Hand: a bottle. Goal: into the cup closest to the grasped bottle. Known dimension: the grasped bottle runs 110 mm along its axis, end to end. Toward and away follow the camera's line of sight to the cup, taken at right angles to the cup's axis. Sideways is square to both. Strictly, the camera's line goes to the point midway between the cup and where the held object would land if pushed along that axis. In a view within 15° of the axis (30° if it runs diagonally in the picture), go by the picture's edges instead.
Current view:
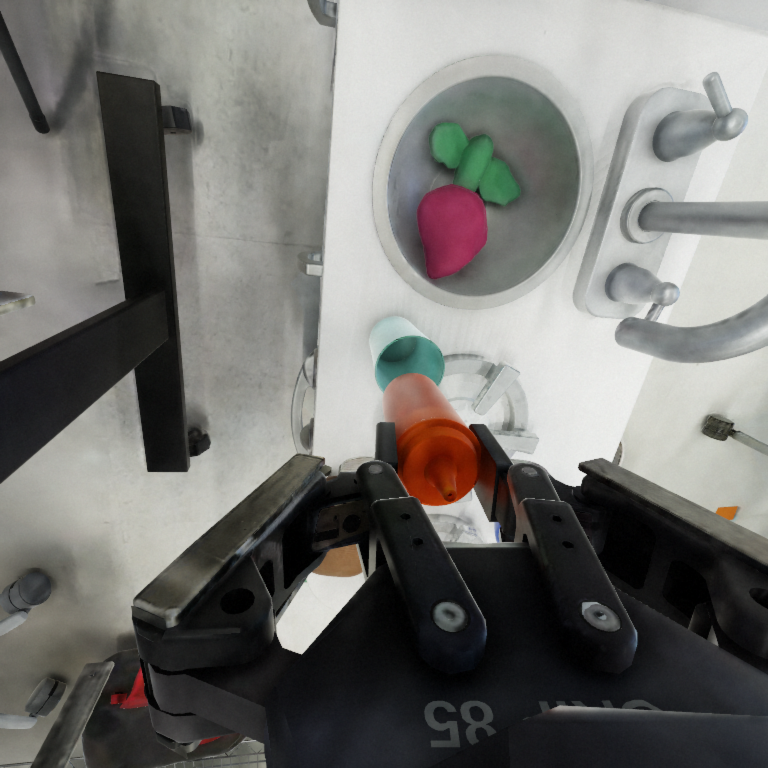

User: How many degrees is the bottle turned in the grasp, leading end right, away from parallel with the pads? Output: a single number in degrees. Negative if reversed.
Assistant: -1
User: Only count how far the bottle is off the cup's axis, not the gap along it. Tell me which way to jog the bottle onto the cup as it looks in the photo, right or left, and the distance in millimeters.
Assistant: Right, 8.0 millimeters
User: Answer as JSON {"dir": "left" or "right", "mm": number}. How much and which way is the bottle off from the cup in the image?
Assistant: {"dir": "left", "mm": 8.0}
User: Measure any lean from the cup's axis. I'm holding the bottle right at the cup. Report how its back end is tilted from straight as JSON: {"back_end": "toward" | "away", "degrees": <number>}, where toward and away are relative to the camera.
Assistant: {"back_end": "toward", "degrees": 11}
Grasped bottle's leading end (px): (411, 401)
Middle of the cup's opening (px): (410, 370)
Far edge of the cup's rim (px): (423, 397)
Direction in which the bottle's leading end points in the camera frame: [-0.05, -0.23, 0.97]
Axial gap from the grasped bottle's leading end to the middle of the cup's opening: 39.1 mm
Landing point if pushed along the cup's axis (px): (399, 375)
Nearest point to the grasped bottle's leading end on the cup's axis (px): (424, 395)
